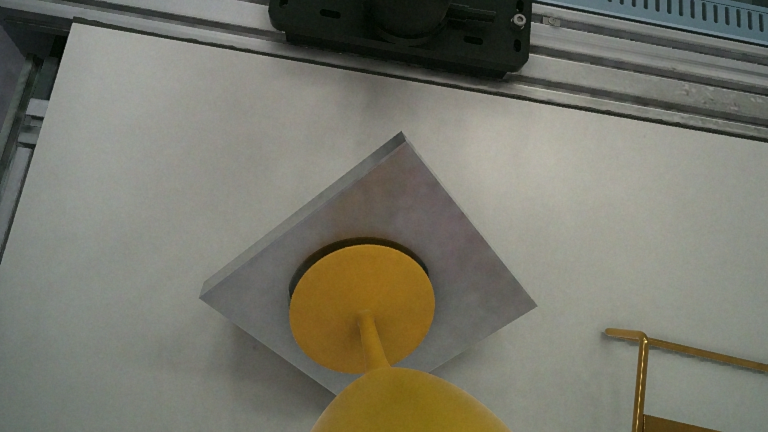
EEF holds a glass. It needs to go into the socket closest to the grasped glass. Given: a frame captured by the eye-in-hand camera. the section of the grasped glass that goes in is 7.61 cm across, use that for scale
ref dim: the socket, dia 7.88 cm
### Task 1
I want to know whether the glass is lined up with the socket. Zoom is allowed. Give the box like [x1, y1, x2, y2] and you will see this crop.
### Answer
[170, 112, 490, 432]
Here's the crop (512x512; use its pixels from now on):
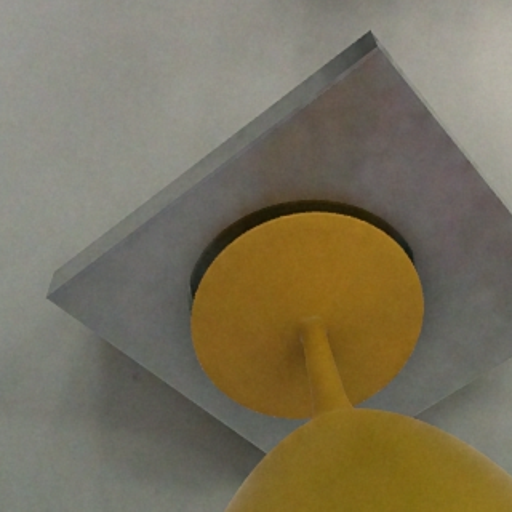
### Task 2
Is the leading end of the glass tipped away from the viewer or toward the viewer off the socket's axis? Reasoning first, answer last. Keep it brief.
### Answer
If it were straight, the glass would be seen about 43° from end-on
It's seen about 32° from end-on
Its rear end leans 43 - 32 = 11° toward the viewer, so its leading end points away from the viewer
=> away
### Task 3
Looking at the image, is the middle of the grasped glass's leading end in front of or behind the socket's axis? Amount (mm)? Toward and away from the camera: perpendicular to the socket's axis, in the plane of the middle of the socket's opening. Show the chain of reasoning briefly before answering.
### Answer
Leading end at (309,318), socket at (305,296)
Gap along the axis ≈ 11.2 mm
Pushed straight in, it lands at (307,296)
Its miss has a component of 0.4 px toward the viewer
Scale that way ≈ 2.25 px/mm
Offset = 0.4 / 2.25 = 0.2 mm
=> 0.2 mm in front
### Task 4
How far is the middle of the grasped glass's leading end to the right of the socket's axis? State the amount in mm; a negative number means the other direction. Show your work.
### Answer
Leading end at (309,318), socket at (305,296)
Gap along the axis ≈ 11.2 mm
Pushed straight in, it lands at (307,296)
Its miss has a component of 1.1 px to the right
Scale that way ≈ 2.95 px/mm
Offset = 1.1 / 2.95 = 0.4 mm
=> 0.4
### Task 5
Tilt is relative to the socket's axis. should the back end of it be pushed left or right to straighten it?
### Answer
left
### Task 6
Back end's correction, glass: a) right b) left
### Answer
b
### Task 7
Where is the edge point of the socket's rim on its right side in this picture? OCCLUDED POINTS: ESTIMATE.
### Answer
(419,281)
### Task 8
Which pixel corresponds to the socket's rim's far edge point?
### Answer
(315,377)
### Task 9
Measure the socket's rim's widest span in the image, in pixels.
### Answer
233
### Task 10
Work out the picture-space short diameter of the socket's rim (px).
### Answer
177
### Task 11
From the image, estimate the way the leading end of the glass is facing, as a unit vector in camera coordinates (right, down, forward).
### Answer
[-0.17, -0.33, 0.93]
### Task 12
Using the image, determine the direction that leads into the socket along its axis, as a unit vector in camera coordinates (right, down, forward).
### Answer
[-0.12, -0.51, 0.85]
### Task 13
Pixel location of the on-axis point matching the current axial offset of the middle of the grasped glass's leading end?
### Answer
(308,319)
